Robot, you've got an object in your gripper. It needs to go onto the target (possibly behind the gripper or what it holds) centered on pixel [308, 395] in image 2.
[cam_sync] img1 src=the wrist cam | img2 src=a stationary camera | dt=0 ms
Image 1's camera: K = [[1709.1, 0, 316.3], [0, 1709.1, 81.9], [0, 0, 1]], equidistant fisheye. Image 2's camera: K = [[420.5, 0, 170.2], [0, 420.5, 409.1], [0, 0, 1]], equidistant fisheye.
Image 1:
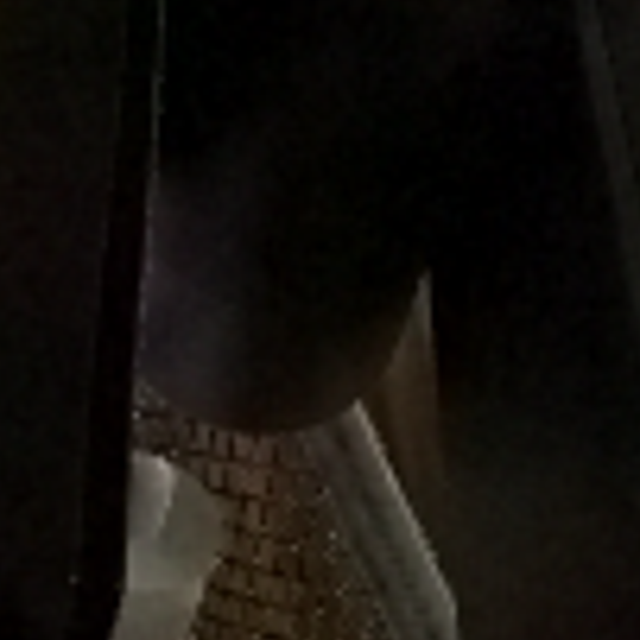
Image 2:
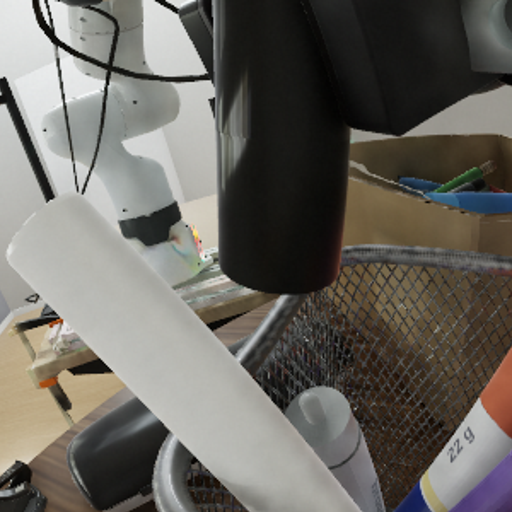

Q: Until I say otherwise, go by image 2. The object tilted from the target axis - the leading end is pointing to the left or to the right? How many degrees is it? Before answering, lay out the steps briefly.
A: Leading end at (278,263)
30 mm back along its center line: (282,62)
If it were straight, that would be at (231,67)
The difference has a component of 49.0 px to the right
At about 7.78 px/mm, that's 49.0 / 7.78 = 6.3 mm
Its back end leans asin(6.3 / 30) = 12° that way, so its leading end points to the left
So: Left, 12°

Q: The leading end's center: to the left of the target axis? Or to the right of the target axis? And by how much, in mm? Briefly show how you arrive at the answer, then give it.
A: Leading end at (278,263), target at (308,395)
Gap along the axis ≈ 28.1 mm
Pushed straight on, it lands at (299,401)
Its miss has a component of 9.9 px to the left
Scale that way ≈ 5.16 px/mm
Offset = 9.9 / 5.16 = 1.9 mm
So: Left, 1.9 mm

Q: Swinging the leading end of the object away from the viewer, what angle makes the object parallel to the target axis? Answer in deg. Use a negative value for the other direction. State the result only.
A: -6
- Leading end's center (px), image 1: (259,295)
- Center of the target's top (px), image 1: (152,473)
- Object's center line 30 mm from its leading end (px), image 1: (302,73)
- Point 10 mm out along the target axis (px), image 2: (304,352)
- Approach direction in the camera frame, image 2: [0.28, 0.74, 0.62]
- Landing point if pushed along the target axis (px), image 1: (156,446)
